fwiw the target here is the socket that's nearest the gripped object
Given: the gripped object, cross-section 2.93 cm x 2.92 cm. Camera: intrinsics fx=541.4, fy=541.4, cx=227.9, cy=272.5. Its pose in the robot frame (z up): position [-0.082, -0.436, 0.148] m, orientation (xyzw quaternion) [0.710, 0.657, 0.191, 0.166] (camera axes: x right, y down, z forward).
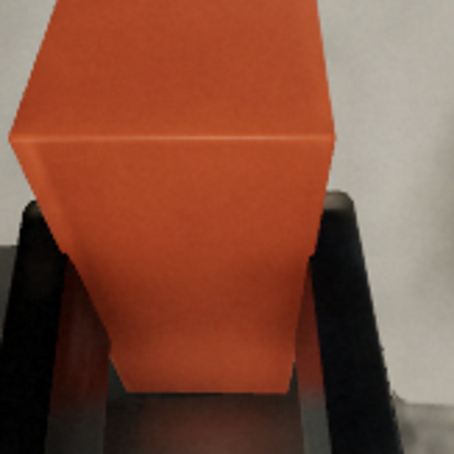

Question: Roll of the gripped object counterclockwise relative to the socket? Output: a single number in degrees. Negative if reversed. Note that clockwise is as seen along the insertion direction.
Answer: -3
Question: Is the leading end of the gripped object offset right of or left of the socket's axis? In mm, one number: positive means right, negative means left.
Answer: 12.5
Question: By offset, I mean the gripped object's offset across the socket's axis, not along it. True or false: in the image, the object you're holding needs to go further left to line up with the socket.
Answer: True
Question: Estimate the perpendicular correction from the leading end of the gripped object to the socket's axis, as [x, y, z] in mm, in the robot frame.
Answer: [-0.7, -12.8, -1.0]
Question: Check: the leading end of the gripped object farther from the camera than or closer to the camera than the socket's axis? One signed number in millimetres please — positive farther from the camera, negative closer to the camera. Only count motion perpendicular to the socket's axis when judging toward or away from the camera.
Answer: -3.1
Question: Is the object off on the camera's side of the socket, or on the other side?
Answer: the camera's side
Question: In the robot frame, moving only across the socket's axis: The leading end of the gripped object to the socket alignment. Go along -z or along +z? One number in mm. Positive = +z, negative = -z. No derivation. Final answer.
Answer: -1.0
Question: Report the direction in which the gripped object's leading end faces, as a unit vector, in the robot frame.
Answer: [0.89, -0.01, -0.45]
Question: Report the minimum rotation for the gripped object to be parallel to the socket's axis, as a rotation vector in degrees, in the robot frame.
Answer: [0, 0, 0]
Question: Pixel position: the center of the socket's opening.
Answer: (144, 325)
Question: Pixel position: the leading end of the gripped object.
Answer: (209, 321)
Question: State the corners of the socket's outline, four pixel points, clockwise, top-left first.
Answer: (77, 266), (219, 260), (223, 395), (57, 402)
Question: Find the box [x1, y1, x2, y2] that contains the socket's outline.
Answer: [57, 260, 223, 402]
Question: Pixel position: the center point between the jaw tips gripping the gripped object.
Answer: (193, 230)
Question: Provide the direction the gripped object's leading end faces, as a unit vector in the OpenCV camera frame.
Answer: [0.02, 0.56, 0.83]
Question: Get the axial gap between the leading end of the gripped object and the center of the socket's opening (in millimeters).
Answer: 1.8
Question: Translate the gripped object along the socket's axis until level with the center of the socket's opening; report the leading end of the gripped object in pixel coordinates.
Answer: (210, 326)
